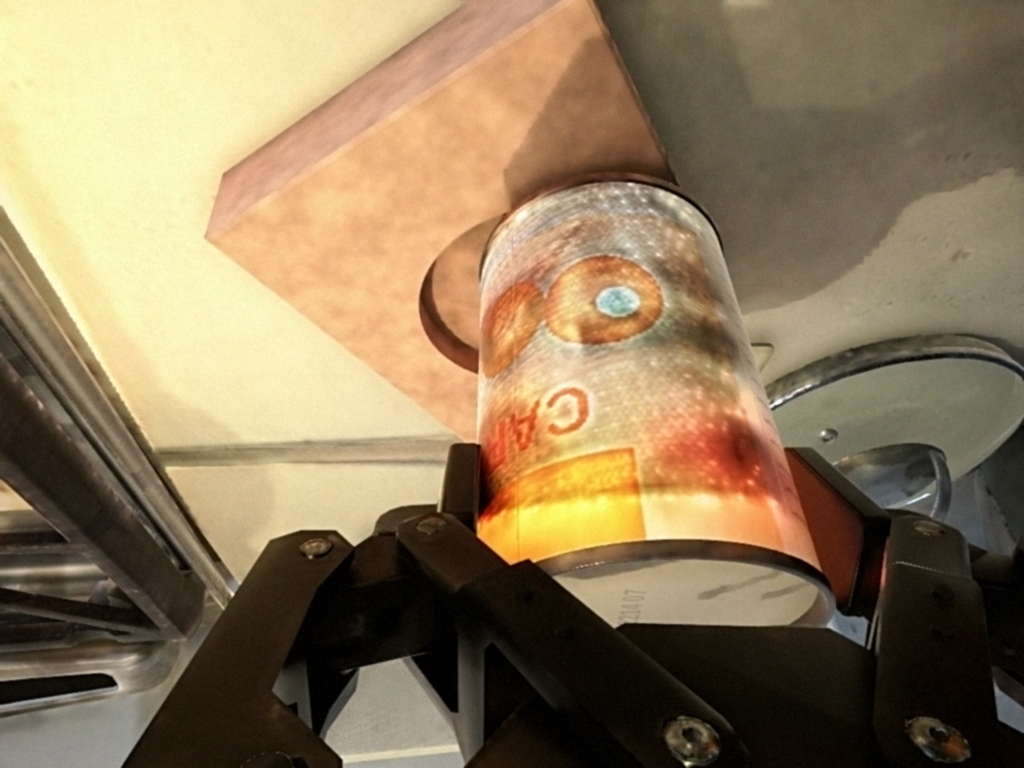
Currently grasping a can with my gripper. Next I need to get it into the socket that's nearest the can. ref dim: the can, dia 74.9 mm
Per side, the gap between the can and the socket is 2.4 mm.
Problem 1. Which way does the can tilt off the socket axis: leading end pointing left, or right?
right
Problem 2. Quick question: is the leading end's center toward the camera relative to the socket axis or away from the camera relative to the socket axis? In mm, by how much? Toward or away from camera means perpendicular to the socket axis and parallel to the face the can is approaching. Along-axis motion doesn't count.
toward, 11.6 mm
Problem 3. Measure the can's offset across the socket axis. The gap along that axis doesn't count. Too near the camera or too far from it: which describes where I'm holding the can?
Too near the camera.
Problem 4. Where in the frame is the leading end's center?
(598, 276)
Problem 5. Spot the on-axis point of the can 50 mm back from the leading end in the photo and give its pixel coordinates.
(615, 404)
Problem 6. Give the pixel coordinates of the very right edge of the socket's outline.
(658, 278)
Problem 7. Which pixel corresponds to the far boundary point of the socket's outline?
(558, 377)
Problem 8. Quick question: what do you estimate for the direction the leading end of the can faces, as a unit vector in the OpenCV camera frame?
[-0.01, -0.78, 0.62]
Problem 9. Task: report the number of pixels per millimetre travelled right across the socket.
3.0
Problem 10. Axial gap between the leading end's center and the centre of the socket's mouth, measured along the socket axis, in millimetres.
4.7 mm
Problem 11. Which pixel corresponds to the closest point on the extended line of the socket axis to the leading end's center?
(541, 316)
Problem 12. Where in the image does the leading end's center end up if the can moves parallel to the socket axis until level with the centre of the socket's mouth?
(596, 265)
